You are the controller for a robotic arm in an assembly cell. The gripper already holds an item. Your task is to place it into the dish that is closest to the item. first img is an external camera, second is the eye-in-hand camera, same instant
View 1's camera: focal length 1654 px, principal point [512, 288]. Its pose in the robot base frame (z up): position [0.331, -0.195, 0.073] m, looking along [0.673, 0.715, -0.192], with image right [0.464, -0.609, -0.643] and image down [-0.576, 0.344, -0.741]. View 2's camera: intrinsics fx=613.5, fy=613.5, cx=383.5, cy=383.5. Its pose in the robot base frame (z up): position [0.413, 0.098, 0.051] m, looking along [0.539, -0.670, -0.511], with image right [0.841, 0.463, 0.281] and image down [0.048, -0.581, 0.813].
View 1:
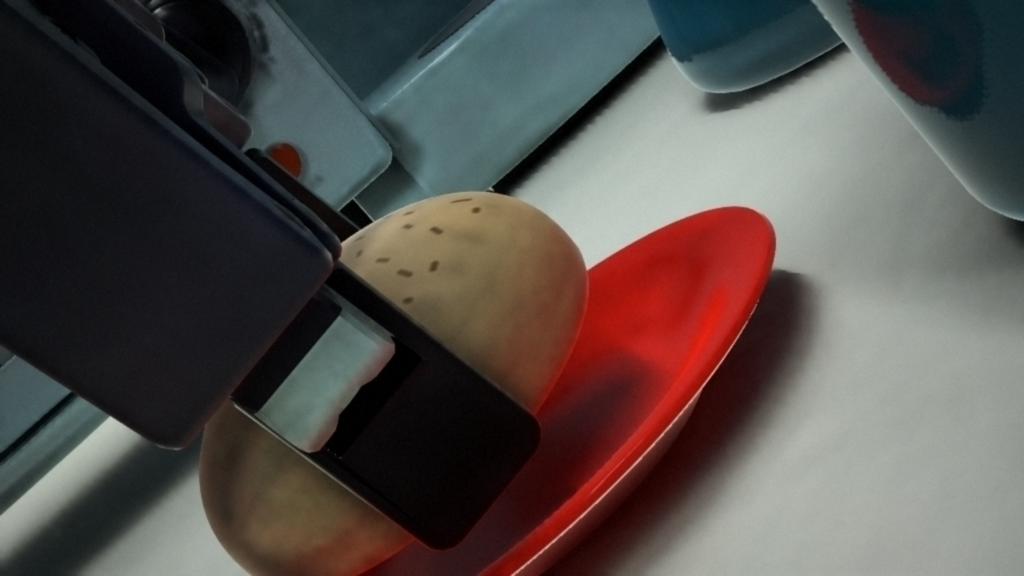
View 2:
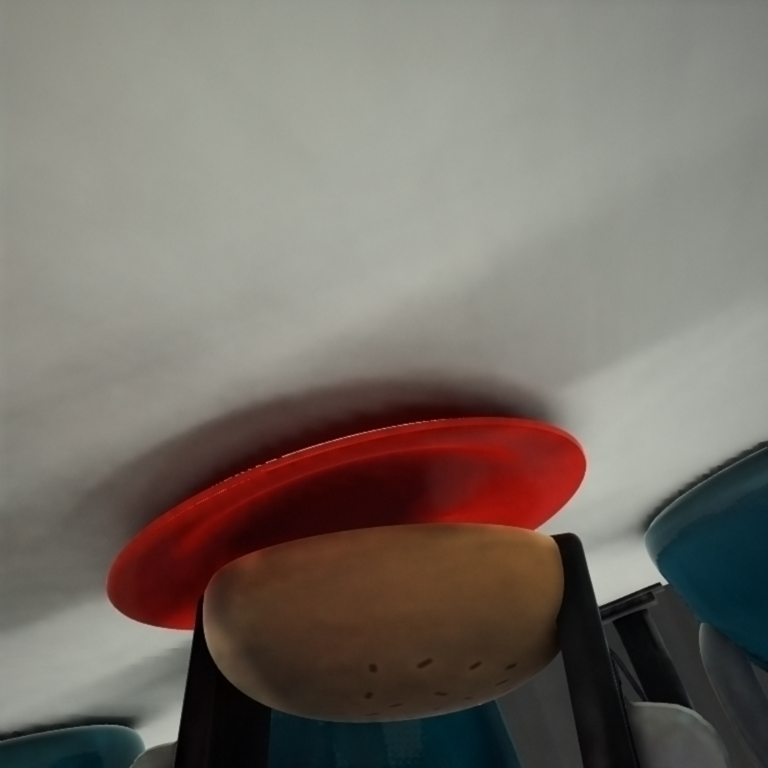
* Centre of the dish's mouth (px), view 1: [496, 439]
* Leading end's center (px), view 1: [421, 412]
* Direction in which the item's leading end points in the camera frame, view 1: [0.65, 0.66, 0.38]
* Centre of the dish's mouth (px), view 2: [357, 548]
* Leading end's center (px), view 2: [390, 573]
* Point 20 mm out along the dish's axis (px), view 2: [383, 646]
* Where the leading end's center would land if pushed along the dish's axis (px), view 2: [377, 530]
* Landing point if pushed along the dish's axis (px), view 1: [460, 455]
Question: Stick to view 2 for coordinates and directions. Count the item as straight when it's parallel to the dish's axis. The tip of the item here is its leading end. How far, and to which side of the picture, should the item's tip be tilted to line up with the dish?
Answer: 11.9° to the left
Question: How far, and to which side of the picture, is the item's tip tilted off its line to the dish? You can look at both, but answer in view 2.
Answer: 11.9° to the right
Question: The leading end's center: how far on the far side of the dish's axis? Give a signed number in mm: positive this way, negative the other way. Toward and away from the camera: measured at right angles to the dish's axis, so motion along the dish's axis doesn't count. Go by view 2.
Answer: -7.6
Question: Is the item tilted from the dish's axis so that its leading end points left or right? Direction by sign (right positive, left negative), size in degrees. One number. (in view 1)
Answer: +4.0
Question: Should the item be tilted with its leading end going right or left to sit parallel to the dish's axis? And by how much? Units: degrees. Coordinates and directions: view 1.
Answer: Left, 4.0°
